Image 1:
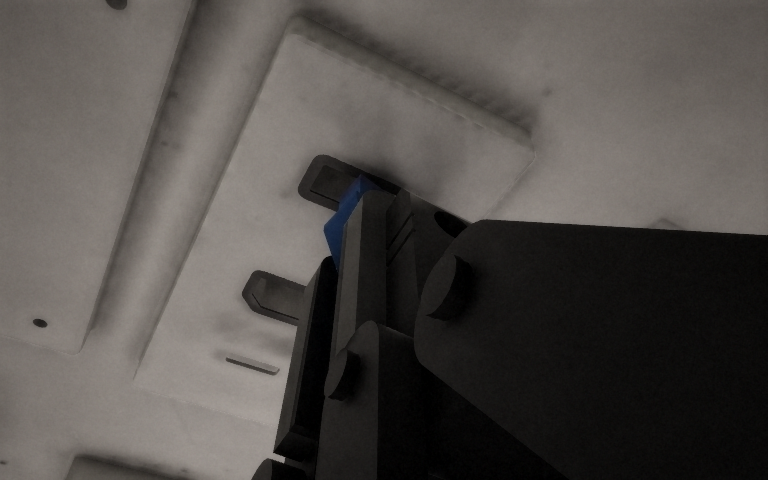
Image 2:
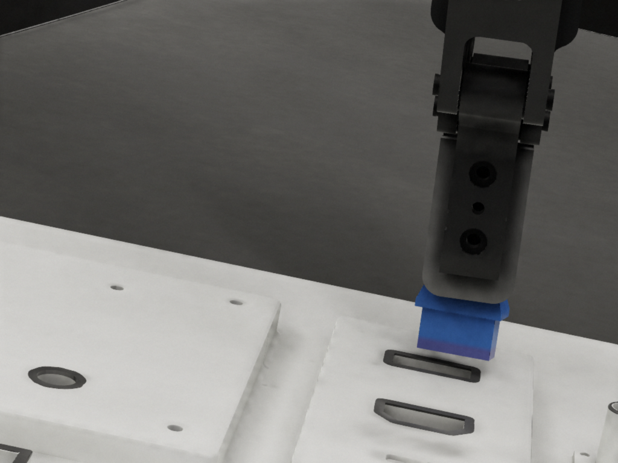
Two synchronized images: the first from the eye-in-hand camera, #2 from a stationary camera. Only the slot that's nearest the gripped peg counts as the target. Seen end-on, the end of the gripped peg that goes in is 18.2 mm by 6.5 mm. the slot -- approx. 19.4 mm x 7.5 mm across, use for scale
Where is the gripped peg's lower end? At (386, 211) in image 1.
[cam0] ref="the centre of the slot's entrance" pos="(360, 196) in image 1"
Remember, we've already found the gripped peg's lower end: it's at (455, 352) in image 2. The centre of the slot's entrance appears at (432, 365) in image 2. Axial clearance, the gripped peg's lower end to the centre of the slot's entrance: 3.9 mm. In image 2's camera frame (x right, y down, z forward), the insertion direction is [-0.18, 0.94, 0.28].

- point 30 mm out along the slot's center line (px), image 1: (352, 311)
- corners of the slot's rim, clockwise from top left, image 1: (323, 163), (412, 202), (394, 226), (308, 191)
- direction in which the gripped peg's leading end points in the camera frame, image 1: [0.00, -0.56, 0.83]
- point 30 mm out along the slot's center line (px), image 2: (456, 249)
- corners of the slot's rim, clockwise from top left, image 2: (394, 352), (471, 369), (470, 379), (392, 362)
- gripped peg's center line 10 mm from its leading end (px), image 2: (461, 312)
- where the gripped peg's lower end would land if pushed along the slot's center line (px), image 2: (452, 367)
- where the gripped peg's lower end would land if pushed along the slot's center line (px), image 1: (387, 198)
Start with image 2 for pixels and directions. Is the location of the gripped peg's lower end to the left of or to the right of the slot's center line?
right
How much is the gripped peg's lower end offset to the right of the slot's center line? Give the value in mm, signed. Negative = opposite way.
4.9
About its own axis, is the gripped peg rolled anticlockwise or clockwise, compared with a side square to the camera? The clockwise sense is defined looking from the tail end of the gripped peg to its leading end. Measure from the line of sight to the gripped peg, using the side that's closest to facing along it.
clockwise
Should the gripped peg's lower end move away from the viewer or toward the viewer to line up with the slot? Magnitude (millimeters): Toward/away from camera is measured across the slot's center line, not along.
2.2 mm toward
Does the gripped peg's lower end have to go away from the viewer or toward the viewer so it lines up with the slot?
toward
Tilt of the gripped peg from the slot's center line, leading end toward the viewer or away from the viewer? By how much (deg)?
8° toward
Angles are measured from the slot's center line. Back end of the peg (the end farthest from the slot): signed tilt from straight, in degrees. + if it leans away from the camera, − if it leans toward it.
8°
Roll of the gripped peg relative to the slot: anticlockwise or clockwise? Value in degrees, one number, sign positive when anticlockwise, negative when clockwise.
-11
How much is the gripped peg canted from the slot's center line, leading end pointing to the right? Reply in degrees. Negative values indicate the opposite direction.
4
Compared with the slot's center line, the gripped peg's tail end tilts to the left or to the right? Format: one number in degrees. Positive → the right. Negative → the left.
-4
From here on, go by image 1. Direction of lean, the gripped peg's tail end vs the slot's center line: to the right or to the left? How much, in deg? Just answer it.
1° right
